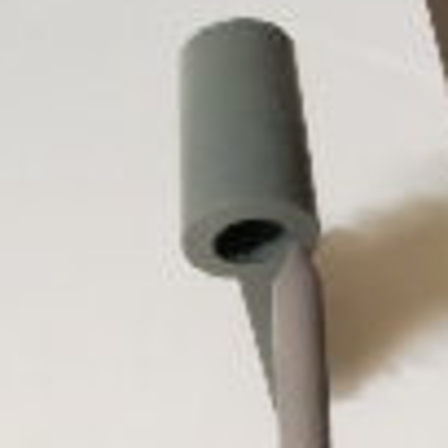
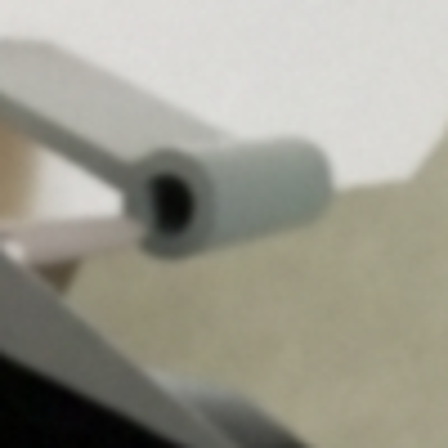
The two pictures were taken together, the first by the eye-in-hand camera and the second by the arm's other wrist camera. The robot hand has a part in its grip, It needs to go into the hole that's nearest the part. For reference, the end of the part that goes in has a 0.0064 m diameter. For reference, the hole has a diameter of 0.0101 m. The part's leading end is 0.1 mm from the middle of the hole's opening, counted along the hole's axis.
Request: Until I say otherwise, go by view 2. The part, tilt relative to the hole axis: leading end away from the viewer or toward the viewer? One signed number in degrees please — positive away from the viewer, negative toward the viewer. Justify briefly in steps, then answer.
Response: If it were straight, the part would be seen about 31° from end-on
It's seen about 29° from end-on
Its rear end leans 31 - 29 = 2° toward the viewer, so its leading end points away from the viewer
=> 2

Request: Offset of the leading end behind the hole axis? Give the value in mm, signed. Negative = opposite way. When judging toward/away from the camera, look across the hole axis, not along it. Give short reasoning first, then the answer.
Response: View 2: leading end at [143, 230], hole at [166, 204]
View 1: leading end at [297, 245], hole at [251, 242]
Let g be the gap along the axis, d the offset away from view 2's camera, and s the offset downward in view 2
s ≈ 3.4 mm
In view 2 it looks 4.4 mm out along the axis: 0.5 g + 0.87 d - 0.01 s = 4.4
In view 1 it looks 1.2 mm out along the axis: 0.74 g + 0.51 d - 0.43 s = 1.2
Solving: g = 0.1 mm, d = 5.0 mm
=> 5.0

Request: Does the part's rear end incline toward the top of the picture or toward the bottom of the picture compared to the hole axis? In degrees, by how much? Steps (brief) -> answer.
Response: Leading end at [143, 230]
30 mm back along its center line: [41, 241]
If it were straight, that would be at [36, 251]
The difference has a component of 9.3 px toward the top of the picture
At about 7.03 px/mm, that's 9.3 / 7.03 = 1.3 mm
Its rear end leans asin(1.3 / 30) = 2° that way, so its leading end points toward the bottom of the picture
=> 2° up
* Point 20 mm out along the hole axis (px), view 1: [261, 352]
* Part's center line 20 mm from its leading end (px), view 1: [301, 354]
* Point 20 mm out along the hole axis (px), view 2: [99, 216]
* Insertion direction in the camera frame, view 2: [0.61, 0.00, 0.79]
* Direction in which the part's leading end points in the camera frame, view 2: [0.59, 0.05, 0.81]
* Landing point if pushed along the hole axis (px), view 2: [143, 230]
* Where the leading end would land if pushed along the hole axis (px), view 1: [296, 244]
